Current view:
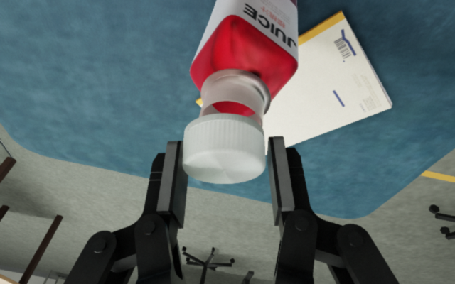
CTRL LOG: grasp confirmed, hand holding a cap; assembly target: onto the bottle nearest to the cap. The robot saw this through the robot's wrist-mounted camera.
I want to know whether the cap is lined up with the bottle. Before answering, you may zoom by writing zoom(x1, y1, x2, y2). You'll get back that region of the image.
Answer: zoom(140, 60, 270, 190)
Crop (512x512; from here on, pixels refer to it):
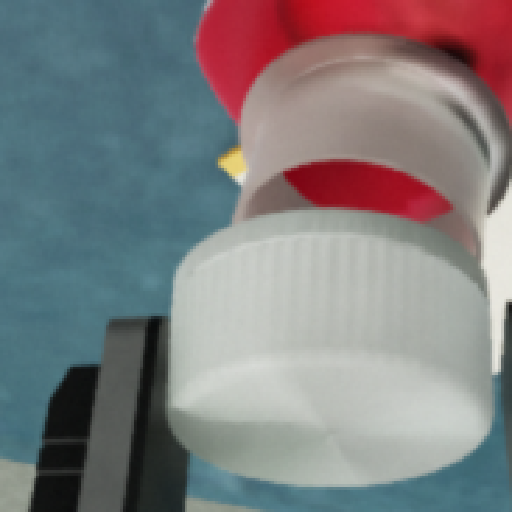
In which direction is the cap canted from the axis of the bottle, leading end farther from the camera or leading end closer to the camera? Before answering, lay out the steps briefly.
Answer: If it were straight, the cap would be seen about 50° from end-on
It's seen about 60° from end-on
Its rear end leans 60 - 50 = 10° farther from the camera, so its leading end points closer to the camera
=> closer
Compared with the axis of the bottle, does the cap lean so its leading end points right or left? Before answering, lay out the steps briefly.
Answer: Leading end at (331, 295)
10 mm back along its center line: (332, 364)
If it were straight, that would be at (320, 355)
The difference has a component of 13.5 px right
At about 7.98 px/mm, that's 13.5 / 7.98 = 1.7 mm
Its rear end leans asin(1.7 / 10) = 10° that way, so its leading end points left
=> left
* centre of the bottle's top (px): (356, 251)
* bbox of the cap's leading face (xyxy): [174, 206, 487, 365]
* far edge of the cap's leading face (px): (315, 365)
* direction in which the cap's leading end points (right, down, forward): [-0.01, -0.88, 0.48]
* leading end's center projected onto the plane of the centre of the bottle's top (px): (341, 247)
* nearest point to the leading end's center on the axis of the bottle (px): (347, 299)
